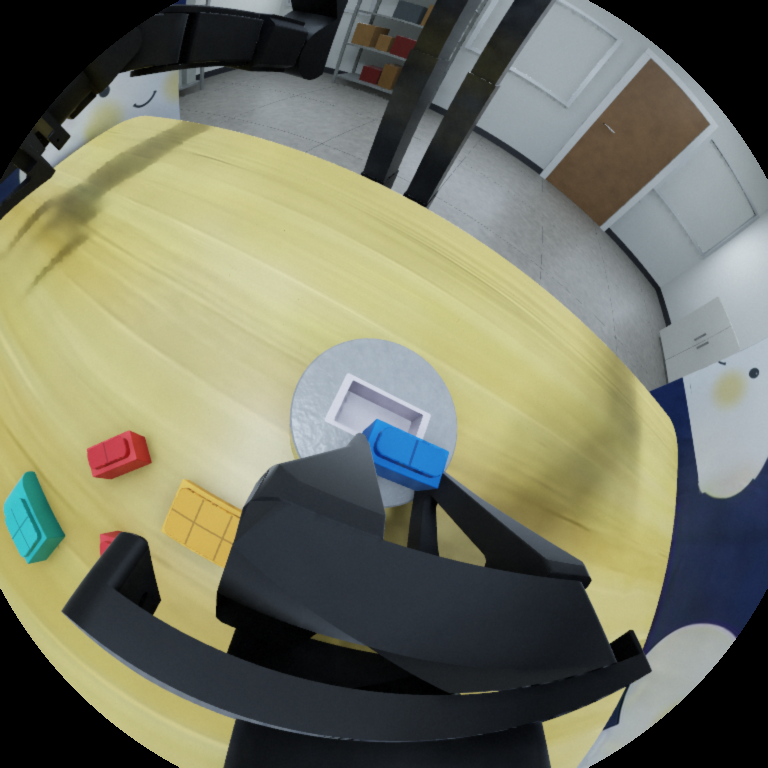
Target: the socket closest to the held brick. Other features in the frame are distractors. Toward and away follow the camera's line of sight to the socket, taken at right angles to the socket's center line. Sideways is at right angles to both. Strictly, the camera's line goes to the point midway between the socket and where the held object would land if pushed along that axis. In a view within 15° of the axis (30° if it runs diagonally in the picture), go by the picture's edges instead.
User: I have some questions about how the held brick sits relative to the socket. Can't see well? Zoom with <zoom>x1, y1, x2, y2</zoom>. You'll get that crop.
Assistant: <zoom>270, 330, 510, 570</zoom>
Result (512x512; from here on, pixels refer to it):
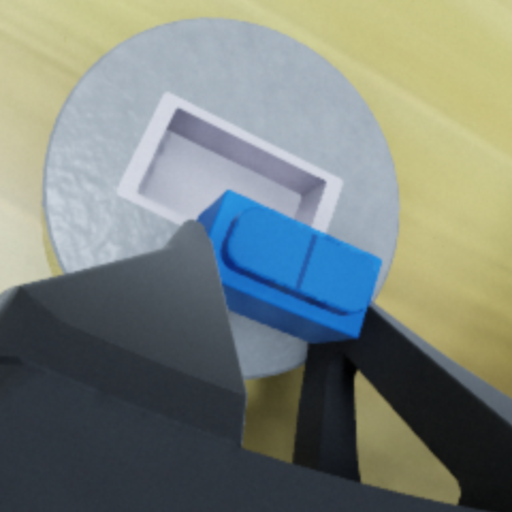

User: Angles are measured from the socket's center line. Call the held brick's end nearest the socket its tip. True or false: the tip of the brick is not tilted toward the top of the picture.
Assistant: True
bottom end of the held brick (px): (257, 280)
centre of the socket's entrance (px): (236, 187)
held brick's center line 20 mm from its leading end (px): (297, 264)
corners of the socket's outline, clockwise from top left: (176, 106), (327, 181), (296, 268), (135, 192)
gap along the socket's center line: 3.9 mm
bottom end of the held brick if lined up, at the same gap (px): (242, 182)
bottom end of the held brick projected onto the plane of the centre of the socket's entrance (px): (251, 282)
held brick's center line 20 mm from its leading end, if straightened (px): (296, 269)
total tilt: 2°
